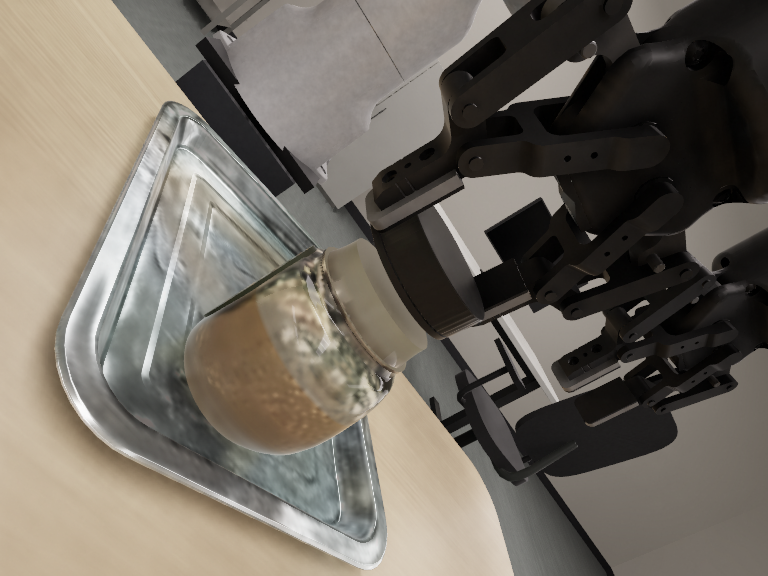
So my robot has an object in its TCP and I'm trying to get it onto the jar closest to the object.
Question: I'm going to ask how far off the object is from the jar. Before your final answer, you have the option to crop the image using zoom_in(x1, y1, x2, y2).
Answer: zoom_in(280, 140, 510, 370)
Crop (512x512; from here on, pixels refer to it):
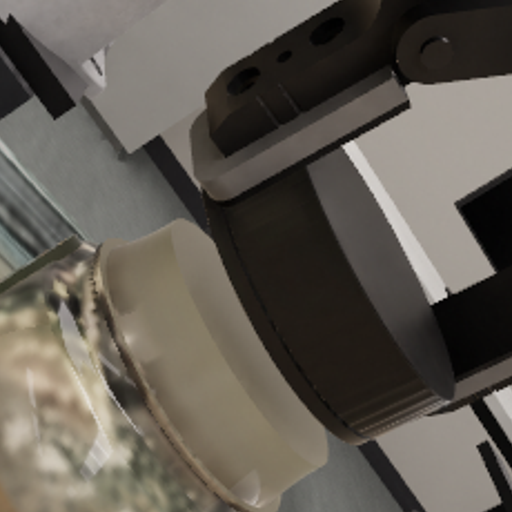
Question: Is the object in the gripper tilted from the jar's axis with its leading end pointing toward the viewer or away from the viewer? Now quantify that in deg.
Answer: Away, 5 degrees
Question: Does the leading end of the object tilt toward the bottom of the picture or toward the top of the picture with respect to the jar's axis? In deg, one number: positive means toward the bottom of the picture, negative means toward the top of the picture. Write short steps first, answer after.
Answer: Leading end at [289, 296]
10 mm back along its center line: [333, 273]
If it were straight, that would be at [332, 270]
The difference has a component of 3.2 px toward the bottom of the picture
At about 5.2 px/mm, that's 3.2 / 5.2 = 0.6 mm
Its back end leans asin(0.6 / 10) = 3° that way, so its leading end points toward the top of the picture
=> -3
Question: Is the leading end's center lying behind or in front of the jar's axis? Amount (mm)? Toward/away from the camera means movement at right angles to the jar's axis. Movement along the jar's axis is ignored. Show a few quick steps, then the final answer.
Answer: Leading end at [289, 296], jar at [253, 339]
Gap along the axis ≈ 9.6 mm
Pushed straight on, it lands at [247, 321]
Its miss has a component of 4.7 px away from the viewer
Scale that way ≈ 1.07 px/mm
Offset = 4.7 / 1.07 = 4.4 mm
=> Behind, 4.4 mm
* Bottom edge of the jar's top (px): [327, 463]
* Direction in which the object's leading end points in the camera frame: [-0.84, 0.44, 0.30]
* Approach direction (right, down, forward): [-0.83, 0.51, 0.22]
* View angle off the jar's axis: 78 degrees
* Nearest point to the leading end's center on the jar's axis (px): [295, 314]
